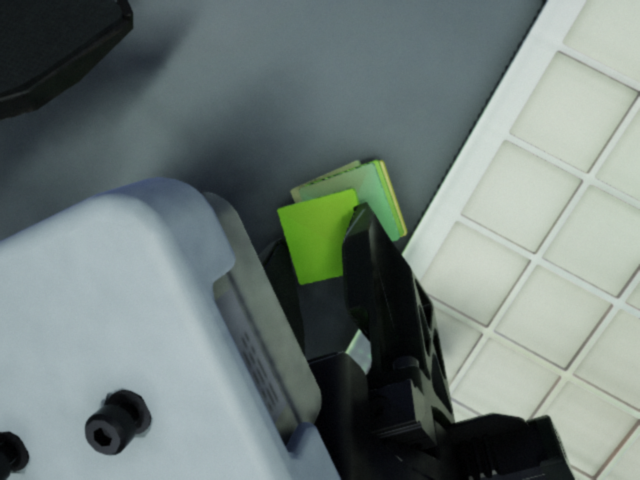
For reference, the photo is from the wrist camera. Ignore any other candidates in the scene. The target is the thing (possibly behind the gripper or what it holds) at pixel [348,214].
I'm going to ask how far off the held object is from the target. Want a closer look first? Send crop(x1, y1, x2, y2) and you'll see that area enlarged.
crop(210, 60, 490, 340)
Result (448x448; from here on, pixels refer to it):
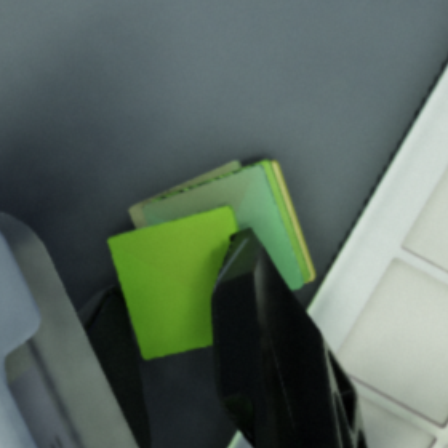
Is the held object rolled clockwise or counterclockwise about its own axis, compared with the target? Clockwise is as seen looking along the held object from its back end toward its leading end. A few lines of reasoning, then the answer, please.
Across its leading end, its midline runs from [170, 220] to [206, 342]
Matched to the target, that would run from [166, 221] to [210, 341]
So it's rolled about 4° clockwise
So: clockwise
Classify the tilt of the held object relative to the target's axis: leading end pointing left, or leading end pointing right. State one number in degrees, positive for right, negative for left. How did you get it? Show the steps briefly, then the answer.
Leading end at [188, 282]
10 mm back along its center line: [177, 292]
If it were straight, that would be at [178, 293]
The difference has a component of 1.3 px left
At about 4.99 px/mm, that's 1.3 / 4.99 = 0.3 mm
Its back end leans asin(0.3 / 10) = 2° that way, so its leading end points right
So: 2
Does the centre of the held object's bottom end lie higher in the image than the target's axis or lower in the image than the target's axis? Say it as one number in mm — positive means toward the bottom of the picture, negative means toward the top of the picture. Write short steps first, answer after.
Leading end at [188, 282], target at [221, 246]
Gap along the axis ≈ 2.9 mm
Pushed straight on, it lands at [191, 279]
Its miss has a component of 33.4 px toward the bottom of the picture
Scale that way ≈ 4.71 px/mm
Offset = 33.4 / 4.71 = 7.1 mm
So: 7.1
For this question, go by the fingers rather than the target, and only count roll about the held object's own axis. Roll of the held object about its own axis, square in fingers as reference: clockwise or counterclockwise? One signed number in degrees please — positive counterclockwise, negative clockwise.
-6
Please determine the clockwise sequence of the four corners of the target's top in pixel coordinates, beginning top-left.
[139, 207], [261, 163], [305, 287], [184, 325]
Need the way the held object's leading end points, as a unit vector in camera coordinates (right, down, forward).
[0.23, -0.21, 0.95]
